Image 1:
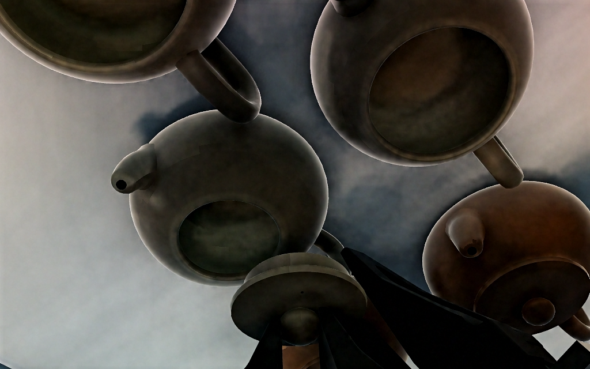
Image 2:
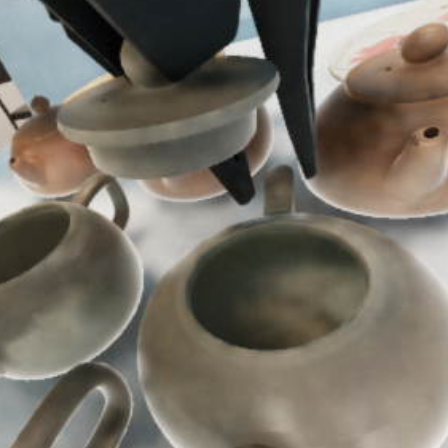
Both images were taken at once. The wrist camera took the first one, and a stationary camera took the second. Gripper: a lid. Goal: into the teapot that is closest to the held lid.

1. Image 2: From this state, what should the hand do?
Tilt the lid's rear end 7° left and 2° to the near side, pivoting on its leading end. Move the lid 14.0 mm right and 20.1 mm to the near side. Then guide it straight in.
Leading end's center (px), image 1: (297, 284)
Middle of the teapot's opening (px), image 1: (229, 241)
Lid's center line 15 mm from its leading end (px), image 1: (299, 324)
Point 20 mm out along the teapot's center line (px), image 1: (228, 280)
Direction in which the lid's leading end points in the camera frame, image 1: [-0.05, -0.70, 0.71]
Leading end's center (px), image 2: (172, 140)
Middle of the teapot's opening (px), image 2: (268, 276)
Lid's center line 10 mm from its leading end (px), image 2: (163, 90)
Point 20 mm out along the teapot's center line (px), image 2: (258, 205)
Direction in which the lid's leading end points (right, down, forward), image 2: [0.18, 0.69, 0.70]
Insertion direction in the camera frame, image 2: [0.30, 0.64, 0.70]
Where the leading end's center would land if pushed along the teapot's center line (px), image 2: (202, 238)
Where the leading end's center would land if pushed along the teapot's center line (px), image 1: (291, 228)
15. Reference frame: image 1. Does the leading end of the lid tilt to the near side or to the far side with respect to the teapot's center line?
Near side
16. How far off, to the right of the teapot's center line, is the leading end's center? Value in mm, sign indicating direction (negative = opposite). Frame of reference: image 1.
23.8
